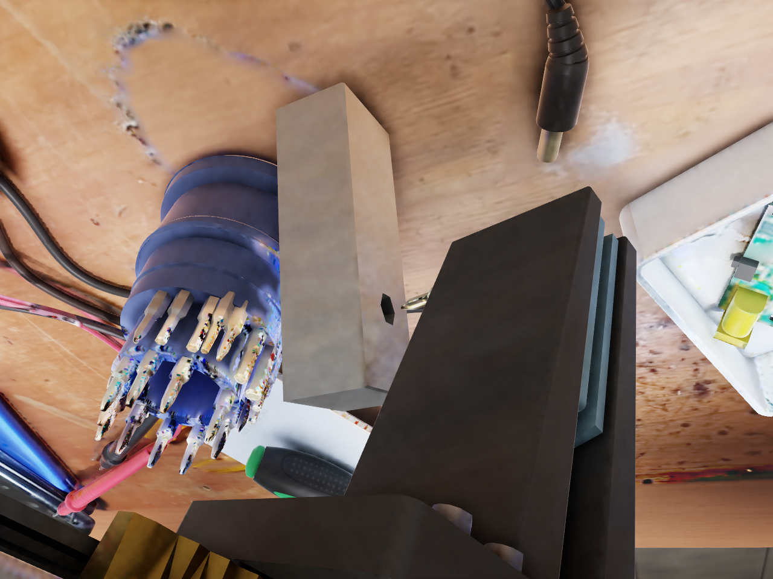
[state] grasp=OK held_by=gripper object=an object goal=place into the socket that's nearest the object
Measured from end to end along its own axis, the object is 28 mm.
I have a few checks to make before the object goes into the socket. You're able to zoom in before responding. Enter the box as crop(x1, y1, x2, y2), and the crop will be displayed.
crop(340, 250, 440, 350)
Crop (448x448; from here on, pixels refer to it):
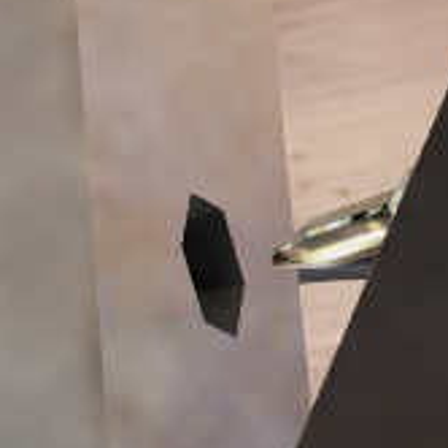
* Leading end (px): (275, 259)
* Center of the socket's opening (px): (213, 265)
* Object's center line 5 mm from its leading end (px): (346, 233)
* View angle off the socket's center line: 67.2 degrees
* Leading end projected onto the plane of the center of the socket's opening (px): (222, 271)
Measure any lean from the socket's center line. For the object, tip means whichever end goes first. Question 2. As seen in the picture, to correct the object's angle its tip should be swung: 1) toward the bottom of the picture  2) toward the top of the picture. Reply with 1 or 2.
2
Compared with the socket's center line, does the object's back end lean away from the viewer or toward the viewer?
Toward
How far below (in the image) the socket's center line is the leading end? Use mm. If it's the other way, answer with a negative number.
0.4
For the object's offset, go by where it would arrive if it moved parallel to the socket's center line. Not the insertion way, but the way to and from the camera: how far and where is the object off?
1.0 mm too far from the camera
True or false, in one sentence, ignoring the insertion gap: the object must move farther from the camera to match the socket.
False, it must not move farther from the camera.
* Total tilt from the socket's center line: 20.4 degrees
